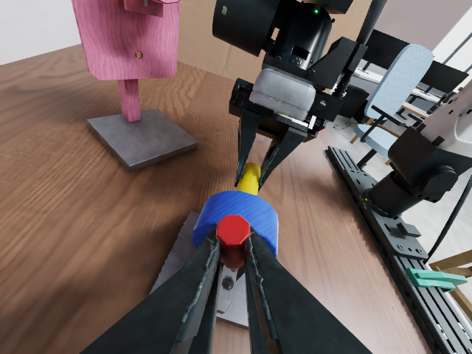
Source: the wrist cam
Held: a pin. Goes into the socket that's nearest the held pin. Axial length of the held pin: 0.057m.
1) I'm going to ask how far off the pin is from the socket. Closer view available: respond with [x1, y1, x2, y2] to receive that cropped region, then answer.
[190, 220, 290, 320]
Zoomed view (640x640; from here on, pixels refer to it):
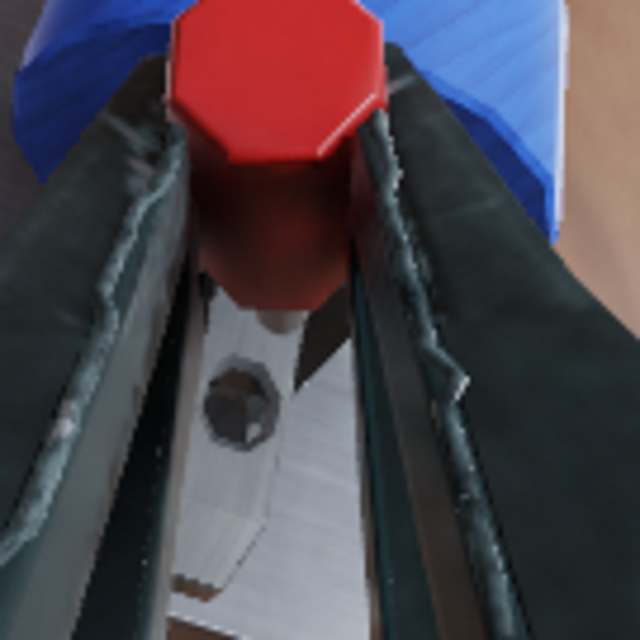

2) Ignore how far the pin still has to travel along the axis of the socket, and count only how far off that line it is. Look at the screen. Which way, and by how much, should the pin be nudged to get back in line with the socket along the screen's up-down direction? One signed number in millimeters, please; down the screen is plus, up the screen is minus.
+4.6 mm

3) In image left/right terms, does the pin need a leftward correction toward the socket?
Yes

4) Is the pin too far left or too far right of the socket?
right

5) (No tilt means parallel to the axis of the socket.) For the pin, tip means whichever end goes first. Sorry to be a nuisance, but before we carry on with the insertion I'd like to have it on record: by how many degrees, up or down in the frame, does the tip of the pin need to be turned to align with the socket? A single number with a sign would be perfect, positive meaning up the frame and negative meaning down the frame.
-2°

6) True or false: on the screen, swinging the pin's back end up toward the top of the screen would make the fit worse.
False

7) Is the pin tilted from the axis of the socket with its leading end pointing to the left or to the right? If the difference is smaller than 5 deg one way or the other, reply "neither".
Right
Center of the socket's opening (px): (238, 402)
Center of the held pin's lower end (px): (282, 324)
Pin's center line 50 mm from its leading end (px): (277, 101)
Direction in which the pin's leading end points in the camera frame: [0.00, 0.69, 0.72]
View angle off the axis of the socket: 21 deg
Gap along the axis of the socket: 10.5 mm
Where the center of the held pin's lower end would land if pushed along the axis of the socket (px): (255, 356)
